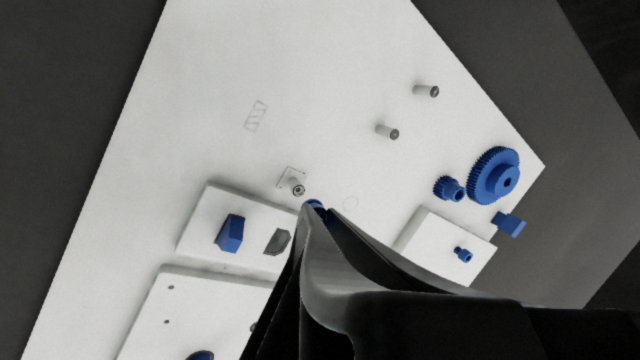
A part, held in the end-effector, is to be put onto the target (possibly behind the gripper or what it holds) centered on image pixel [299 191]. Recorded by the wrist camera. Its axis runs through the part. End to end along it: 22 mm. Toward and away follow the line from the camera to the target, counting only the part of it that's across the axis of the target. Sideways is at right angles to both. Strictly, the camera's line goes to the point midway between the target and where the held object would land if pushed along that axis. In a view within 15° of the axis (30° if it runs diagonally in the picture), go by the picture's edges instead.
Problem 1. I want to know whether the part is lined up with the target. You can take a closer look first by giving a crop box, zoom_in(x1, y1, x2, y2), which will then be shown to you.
zoom_in(250, 150, 350, 250)
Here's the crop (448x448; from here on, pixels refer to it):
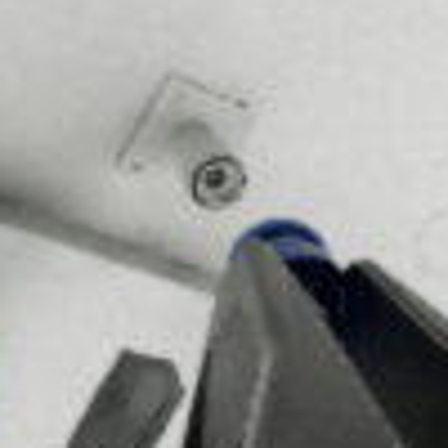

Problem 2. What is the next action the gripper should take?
Swing the part's tail end 13 degrees farther from the camera, pivoting on its leading end. Move the part 6.6 mm closer to the camera. Then slide it straight on.

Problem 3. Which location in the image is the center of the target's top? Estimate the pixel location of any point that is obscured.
(219, 184)

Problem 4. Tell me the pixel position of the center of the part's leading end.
(277, 266)

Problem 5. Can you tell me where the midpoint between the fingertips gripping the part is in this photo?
(292, 267)

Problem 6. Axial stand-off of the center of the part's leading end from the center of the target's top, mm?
15.6 mm

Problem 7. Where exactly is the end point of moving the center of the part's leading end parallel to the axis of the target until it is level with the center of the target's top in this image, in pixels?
(241, 215)
